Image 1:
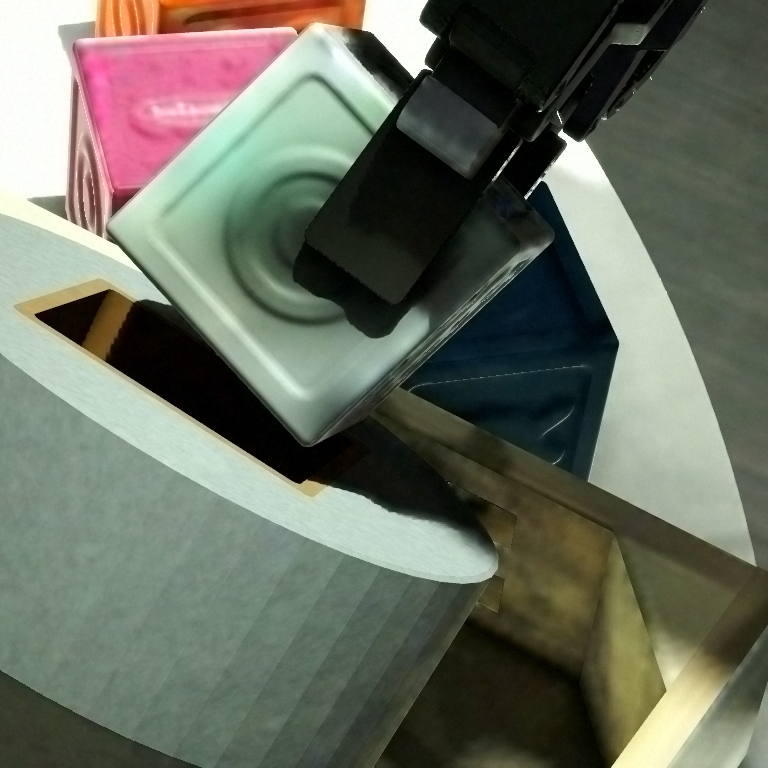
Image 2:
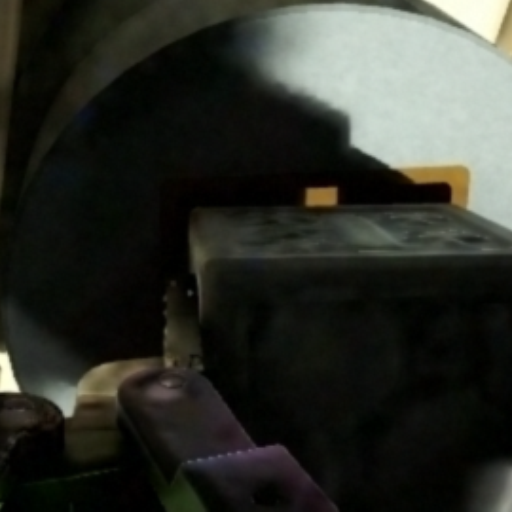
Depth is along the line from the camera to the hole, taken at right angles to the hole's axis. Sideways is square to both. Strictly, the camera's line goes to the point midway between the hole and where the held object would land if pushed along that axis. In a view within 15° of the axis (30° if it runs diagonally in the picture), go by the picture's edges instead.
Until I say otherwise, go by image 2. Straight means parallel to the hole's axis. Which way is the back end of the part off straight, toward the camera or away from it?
Toward the camera, by 15°.
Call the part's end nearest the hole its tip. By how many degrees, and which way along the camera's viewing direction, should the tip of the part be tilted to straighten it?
15° toward the camera
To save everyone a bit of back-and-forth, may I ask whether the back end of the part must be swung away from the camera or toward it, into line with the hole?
Away
